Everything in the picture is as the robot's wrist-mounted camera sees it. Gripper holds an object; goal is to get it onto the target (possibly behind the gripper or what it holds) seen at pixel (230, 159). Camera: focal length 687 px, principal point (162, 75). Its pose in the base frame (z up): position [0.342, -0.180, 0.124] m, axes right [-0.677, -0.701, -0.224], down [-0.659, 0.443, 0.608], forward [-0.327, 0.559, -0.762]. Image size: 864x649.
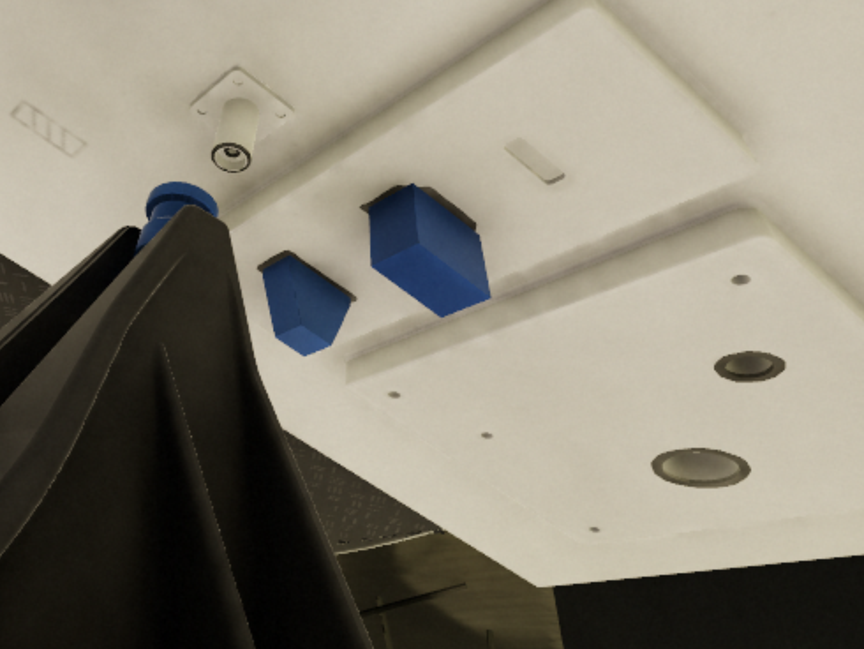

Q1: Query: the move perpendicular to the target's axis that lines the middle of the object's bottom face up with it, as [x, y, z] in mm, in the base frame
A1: [-1.5, -9.7, 0.0]

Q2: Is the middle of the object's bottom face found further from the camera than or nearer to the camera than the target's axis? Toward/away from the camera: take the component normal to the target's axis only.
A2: Further

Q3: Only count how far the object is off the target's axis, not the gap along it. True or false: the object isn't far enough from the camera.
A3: False

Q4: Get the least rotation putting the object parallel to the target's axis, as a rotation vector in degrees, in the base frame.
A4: [0, 0, 0]
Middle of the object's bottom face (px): (183, 205)
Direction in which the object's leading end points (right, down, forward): [0.22, -0.61, 0.76]
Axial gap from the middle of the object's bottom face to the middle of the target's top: 9.5 mm
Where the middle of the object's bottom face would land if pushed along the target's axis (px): (192, 171)
